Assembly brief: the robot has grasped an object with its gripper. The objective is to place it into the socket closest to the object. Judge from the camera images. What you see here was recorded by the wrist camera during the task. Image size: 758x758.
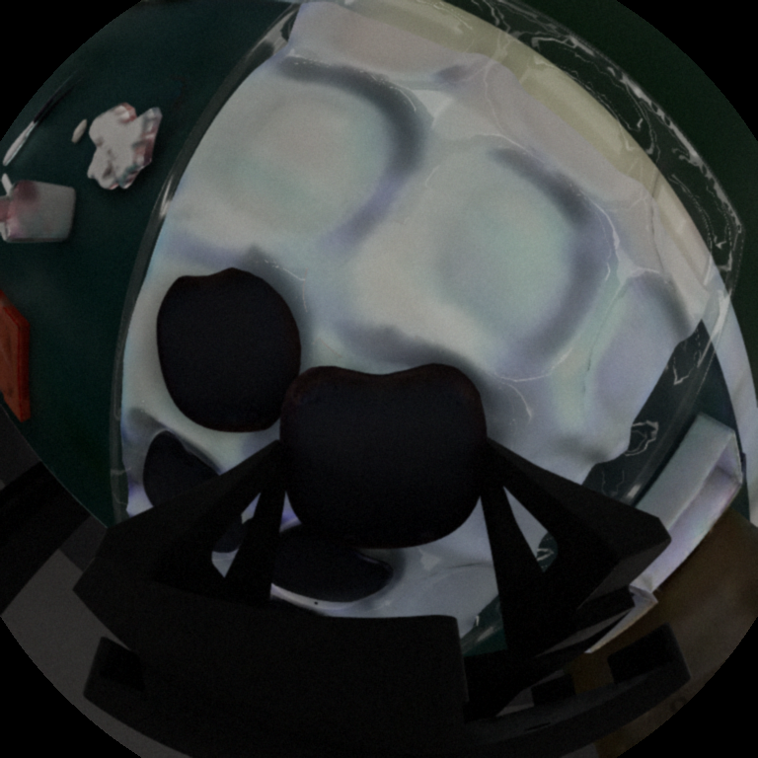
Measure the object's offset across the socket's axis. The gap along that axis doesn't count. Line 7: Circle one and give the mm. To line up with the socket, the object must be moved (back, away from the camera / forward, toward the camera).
Back, away from the camera, 13.9 mm
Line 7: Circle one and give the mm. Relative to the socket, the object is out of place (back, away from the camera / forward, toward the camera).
Forward, toward the camera, 13.9 mm
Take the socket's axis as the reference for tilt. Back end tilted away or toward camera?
toward
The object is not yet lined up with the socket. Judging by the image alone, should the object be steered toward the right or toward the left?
Toward the right
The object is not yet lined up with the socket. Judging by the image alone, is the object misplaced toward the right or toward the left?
Toward the left
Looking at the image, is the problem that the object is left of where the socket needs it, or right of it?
It's left of it.
